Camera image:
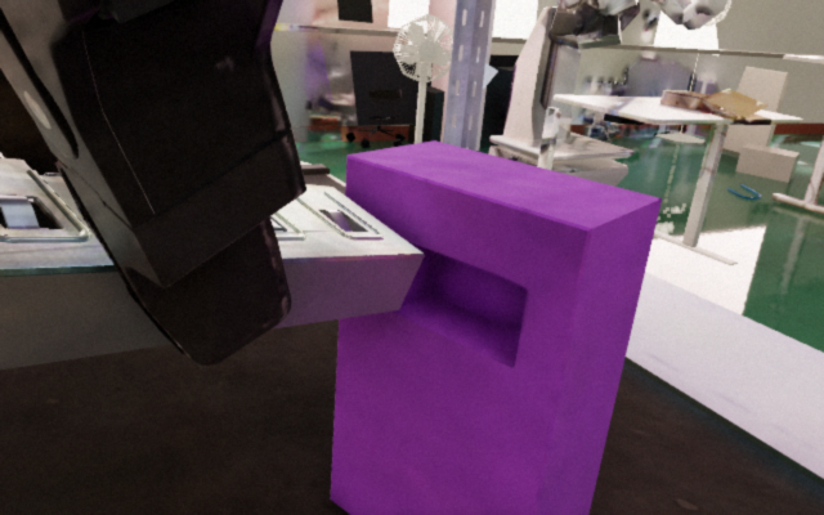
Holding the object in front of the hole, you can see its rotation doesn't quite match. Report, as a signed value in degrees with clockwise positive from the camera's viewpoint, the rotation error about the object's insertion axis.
+14 degrees
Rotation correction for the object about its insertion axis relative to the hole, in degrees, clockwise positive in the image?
-14
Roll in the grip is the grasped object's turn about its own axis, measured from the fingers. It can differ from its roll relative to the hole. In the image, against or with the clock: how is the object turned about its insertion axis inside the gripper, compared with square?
with the clock
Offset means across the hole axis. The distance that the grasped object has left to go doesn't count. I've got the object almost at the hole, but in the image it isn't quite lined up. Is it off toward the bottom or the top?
top
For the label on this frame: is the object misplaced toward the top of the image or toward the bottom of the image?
Top
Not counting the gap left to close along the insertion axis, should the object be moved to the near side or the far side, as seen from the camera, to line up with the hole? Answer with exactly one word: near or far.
near
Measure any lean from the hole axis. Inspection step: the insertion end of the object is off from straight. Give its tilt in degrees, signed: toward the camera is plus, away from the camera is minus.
-8°
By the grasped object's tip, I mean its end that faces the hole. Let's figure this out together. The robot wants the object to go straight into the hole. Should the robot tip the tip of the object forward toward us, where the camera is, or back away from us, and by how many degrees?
Forward toward us, 8 degrees.
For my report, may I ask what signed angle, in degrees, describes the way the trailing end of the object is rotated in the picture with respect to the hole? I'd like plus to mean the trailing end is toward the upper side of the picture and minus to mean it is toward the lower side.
+9°
